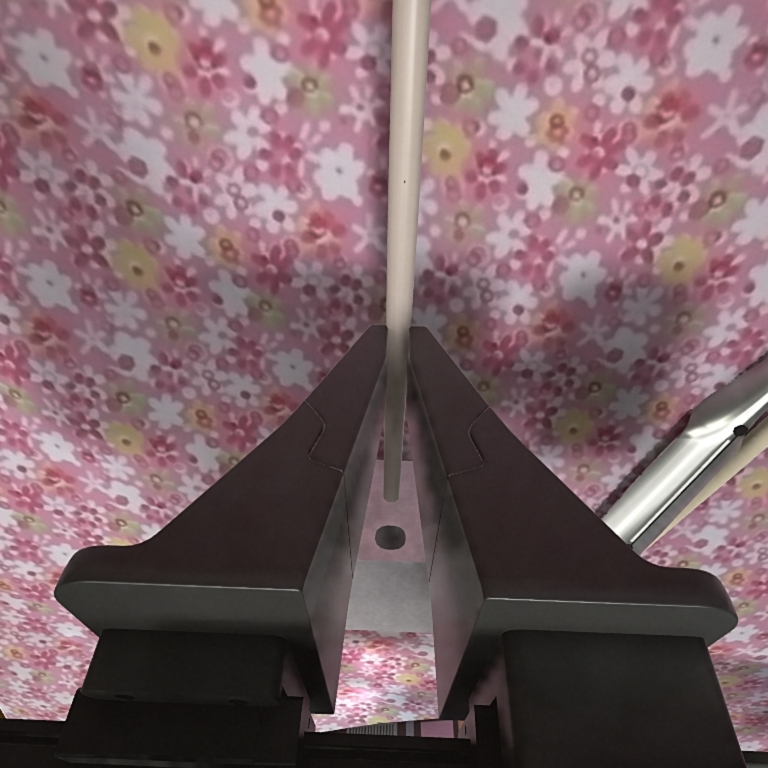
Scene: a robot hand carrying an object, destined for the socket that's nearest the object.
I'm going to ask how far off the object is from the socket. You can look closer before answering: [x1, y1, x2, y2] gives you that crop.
[270, 420, 450, 600]
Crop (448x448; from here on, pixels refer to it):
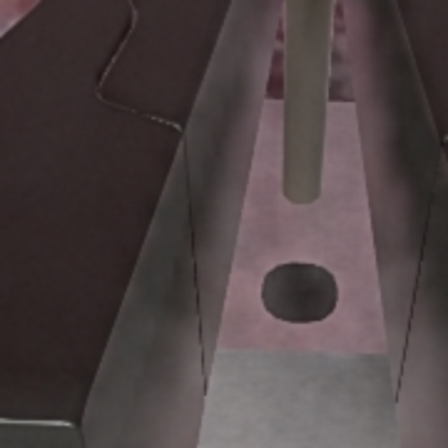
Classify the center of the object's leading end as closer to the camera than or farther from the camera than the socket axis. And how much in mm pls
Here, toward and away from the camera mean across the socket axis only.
closer, 2.2 mm
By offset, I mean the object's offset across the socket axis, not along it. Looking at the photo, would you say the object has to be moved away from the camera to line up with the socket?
Yes
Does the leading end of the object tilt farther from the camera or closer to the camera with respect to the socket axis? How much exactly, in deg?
farther, 0.2°
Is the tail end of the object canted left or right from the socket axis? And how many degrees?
right, 0.1°
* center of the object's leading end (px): [301, 192]
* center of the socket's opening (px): [299, 292]
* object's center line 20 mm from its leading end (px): [307, 54]
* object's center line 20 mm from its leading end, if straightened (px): [307, 54]
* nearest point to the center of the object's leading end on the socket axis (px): [304, 178]
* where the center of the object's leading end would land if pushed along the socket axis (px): [297, 306]
